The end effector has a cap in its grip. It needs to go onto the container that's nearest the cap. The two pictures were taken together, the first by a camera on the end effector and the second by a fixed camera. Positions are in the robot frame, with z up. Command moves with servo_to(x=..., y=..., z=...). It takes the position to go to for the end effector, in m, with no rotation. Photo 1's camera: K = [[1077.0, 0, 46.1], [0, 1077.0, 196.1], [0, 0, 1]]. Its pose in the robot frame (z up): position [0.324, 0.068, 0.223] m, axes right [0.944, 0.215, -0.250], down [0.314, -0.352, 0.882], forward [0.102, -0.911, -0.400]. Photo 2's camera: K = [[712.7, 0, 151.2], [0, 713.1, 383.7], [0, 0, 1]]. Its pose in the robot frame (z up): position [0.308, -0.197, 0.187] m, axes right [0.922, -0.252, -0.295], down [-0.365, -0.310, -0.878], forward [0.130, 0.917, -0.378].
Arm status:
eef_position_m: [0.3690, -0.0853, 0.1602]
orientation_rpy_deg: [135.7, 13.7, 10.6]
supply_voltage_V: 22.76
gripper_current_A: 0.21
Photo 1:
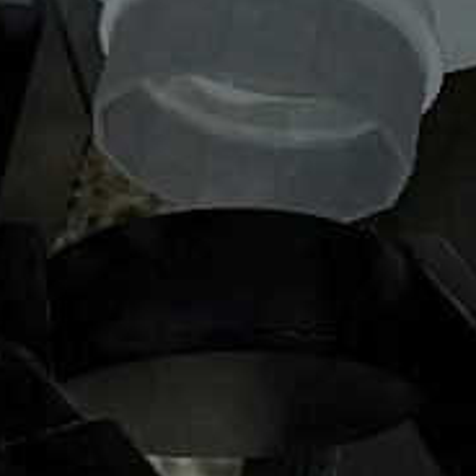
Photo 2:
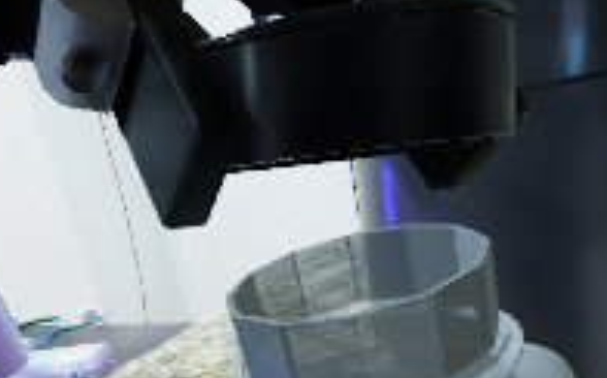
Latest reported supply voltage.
22.76 V

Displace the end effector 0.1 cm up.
servo_to(x=0.3690, y=-0.0853, z=0.1612)
